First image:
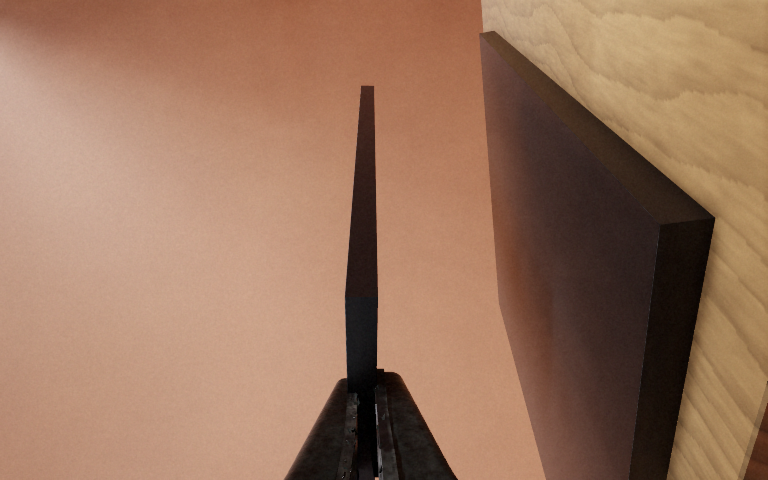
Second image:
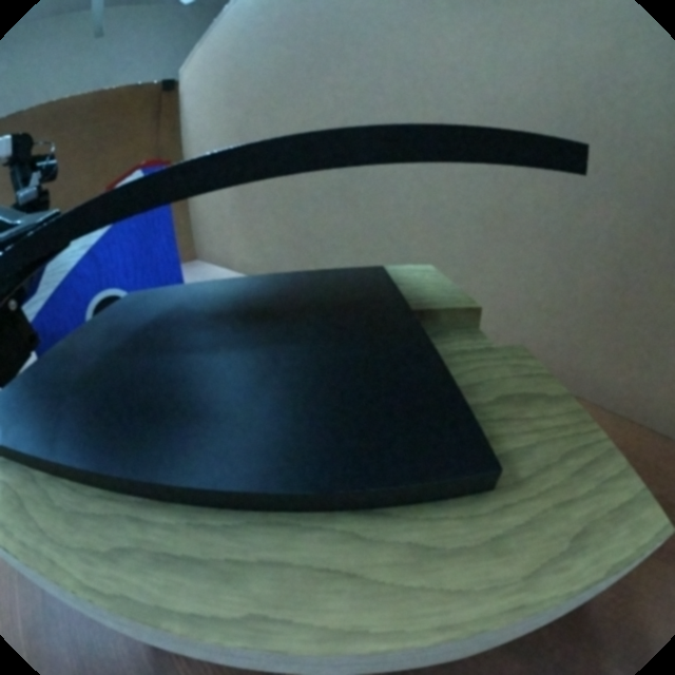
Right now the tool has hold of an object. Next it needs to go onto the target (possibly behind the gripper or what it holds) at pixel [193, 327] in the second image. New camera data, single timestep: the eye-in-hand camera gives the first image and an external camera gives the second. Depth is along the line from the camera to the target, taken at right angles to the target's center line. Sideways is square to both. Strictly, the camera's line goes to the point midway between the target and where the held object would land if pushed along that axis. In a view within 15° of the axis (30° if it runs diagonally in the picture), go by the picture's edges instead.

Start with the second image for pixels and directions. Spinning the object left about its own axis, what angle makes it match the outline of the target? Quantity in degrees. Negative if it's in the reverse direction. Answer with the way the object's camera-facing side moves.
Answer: -1
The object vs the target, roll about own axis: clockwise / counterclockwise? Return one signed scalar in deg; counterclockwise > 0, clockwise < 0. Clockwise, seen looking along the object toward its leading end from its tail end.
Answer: -1
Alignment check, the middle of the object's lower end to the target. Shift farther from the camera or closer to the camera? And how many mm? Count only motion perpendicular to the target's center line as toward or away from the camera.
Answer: 6.9 mm closer
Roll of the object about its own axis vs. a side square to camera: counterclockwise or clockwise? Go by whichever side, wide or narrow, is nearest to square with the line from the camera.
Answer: clockwise
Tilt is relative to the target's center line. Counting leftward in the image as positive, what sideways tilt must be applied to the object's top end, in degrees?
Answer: -7°
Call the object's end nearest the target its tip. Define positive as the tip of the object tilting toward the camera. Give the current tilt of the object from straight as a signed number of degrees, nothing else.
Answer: -9
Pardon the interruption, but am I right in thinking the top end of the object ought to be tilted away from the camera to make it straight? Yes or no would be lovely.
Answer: Yes
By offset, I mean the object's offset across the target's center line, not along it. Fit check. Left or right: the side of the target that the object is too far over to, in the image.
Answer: Right
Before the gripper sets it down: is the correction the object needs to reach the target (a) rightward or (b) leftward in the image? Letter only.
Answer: b
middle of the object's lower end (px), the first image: [373, 310]
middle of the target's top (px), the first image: [527, 289]
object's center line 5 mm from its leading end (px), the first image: [357, 310]
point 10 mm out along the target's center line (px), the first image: [489, 294]
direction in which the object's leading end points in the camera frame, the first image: [1.00, 0.01, 0.03]
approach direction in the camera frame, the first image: [0.98, -0.13, -0.12]
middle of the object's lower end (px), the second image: [239, 163]
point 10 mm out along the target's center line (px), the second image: [185, 296]
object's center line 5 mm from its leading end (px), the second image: [235, 148]
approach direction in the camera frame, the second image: [0.06, 0.89, 0.45]
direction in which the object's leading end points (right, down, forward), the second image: [0.12, 0.78, 0.61]
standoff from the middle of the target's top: 45.6 mm
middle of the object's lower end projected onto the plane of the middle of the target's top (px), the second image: [257, 305]
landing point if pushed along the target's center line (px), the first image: [516, 294]
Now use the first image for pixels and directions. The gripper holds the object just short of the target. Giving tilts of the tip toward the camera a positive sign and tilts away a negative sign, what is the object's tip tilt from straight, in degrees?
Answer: -10°
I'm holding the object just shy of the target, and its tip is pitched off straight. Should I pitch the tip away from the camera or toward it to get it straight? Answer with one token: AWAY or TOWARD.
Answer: TOWARD
